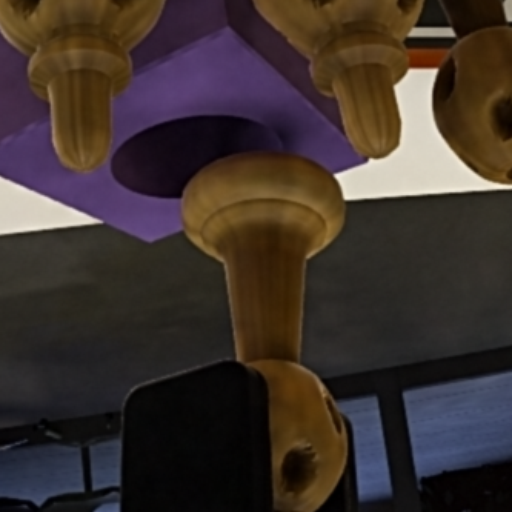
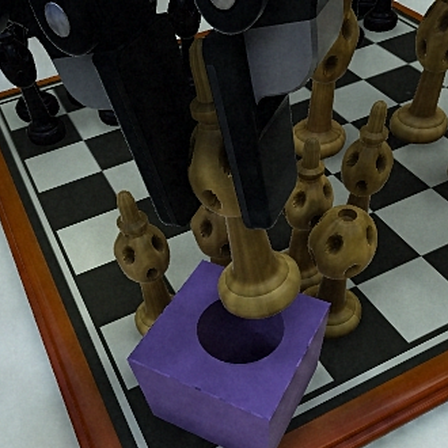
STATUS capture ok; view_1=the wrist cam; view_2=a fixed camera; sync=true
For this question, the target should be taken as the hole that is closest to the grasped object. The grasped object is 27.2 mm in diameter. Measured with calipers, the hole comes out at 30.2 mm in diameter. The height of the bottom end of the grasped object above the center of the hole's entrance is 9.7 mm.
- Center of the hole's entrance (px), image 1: [196, 160]
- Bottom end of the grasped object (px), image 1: [262, 196]
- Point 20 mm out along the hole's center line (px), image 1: [210, 266]
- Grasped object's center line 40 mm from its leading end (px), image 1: [270, 426]
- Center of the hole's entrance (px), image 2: [240, 327]
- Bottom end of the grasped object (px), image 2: [260, 290]
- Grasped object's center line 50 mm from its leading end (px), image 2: [222, 134]
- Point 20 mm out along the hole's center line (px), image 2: [237, 285]
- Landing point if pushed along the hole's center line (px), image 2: [260, 309]
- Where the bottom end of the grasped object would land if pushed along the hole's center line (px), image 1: [254, 146]
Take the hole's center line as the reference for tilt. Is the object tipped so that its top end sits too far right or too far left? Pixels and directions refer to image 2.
left
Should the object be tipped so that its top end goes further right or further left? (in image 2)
right
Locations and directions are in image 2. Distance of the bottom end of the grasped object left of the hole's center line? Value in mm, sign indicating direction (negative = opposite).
-7.2
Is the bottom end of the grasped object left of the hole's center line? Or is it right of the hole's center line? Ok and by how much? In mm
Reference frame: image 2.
Right, 7.2 mm
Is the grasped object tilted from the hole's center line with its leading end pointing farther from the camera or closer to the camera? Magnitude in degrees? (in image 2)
Closer, 4°
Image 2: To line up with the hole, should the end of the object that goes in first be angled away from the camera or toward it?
away
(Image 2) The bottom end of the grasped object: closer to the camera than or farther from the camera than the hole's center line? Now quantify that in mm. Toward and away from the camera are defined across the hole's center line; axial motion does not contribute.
Farther, 7.6 mm
